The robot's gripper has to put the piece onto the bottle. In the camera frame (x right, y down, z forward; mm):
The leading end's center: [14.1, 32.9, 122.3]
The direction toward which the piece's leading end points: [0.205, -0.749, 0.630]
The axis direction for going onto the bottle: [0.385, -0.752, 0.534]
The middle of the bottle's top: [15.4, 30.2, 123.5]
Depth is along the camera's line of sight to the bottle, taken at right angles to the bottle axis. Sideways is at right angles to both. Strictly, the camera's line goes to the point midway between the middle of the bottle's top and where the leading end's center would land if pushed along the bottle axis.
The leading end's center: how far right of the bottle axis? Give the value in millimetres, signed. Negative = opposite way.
0
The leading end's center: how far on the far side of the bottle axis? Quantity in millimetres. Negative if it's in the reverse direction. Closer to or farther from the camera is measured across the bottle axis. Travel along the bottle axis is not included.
1
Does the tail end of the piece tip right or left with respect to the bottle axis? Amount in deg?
right, 11 degrees
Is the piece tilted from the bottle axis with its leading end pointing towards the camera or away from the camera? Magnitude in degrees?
away, 5 degrees
